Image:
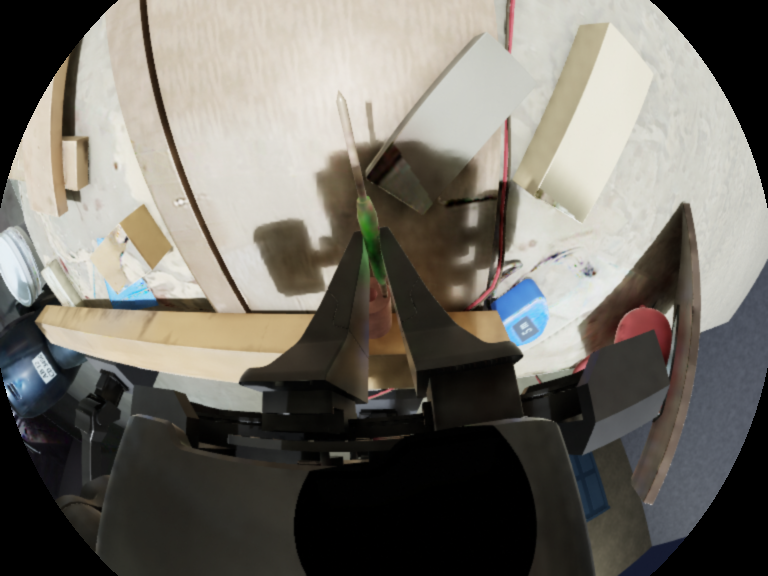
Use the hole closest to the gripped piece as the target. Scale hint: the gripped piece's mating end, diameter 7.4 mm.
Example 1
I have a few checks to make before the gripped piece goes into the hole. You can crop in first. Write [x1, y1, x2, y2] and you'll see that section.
[340, 230, 440, 330]
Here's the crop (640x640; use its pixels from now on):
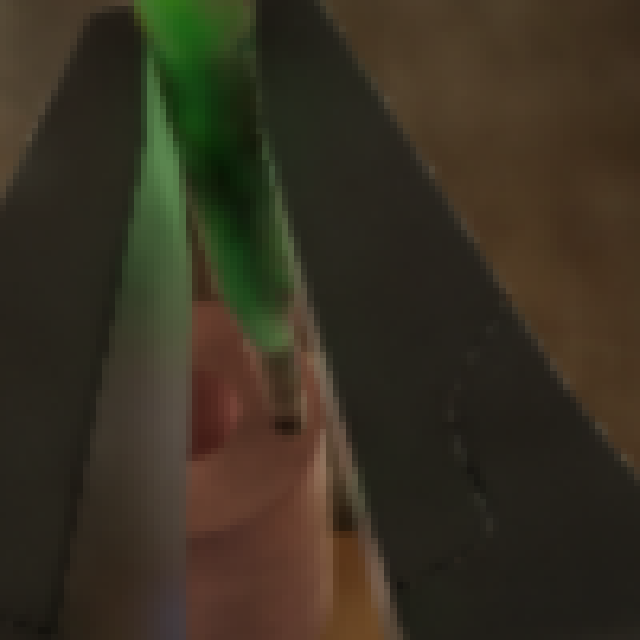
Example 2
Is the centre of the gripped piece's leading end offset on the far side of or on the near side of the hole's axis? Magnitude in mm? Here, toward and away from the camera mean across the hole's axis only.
4.2 mm to the near side
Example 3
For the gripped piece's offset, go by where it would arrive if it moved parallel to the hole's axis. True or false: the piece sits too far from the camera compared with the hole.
False
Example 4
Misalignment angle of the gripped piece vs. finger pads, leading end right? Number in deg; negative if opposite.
0
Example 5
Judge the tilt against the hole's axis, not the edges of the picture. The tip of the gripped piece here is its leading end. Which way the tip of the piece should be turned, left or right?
It should be turned to the left.
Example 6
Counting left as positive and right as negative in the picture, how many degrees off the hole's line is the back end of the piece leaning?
4°
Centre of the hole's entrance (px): (184, 413)
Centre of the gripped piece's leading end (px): (289, 422)
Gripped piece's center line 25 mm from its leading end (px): (251, 258)
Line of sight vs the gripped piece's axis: 32°
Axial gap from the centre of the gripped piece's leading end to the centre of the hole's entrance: 2.8 mm
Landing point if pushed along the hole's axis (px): (290, 438)
